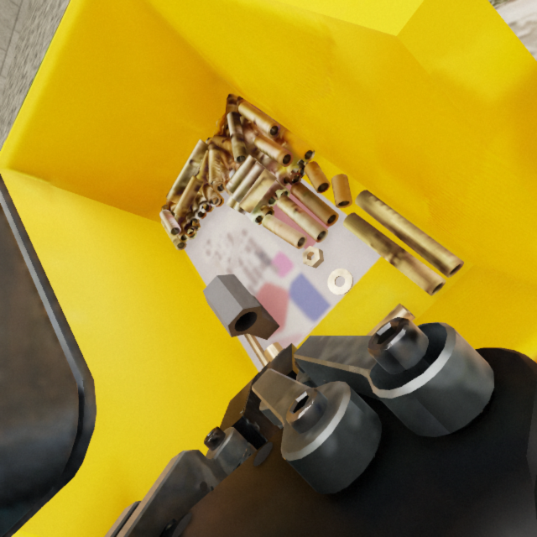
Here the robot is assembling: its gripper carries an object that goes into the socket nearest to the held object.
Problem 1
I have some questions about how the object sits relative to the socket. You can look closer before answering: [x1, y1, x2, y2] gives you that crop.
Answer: [210, 280, 310, 380]
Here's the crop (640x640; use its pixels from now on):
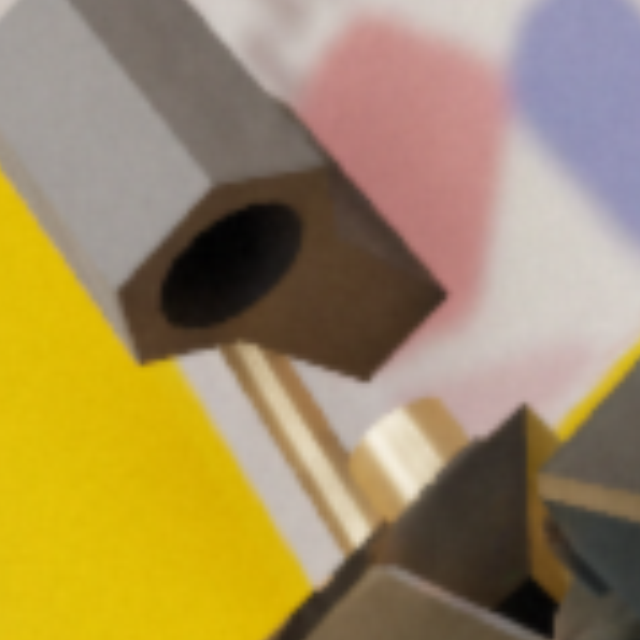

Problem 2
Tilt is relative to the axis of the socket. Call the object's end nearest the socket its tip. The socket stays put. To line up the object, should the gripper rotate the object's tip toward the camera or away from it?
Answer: Rotate the tip 5° away from the camera.

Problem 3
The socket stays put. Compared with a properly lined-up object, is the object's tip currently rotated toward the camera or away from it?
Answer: The tip is rotated 5° toward the camera.

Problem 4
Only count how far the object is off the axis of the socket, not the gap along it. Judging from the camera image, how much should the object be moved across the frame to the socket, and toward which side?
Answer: 1.8 mm toward the left

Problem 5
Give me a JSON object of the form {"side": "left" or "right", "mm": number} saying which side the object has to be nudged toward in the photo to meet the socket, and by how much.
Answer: {"side": "left", "mm": 1.8}

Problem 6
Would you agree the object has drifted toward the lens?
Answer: No

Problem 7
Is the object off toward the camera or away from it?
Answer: away
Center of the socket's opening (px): [232, 266]
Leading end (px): [395, 436]
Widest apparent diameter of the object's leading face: 115 px
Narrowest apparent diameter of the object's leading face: 41 px
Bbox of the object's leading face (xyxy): [347, 396, 442, 476]
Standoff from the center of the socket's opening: 14.9 mm
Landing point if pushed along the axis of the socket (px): [285, 295]
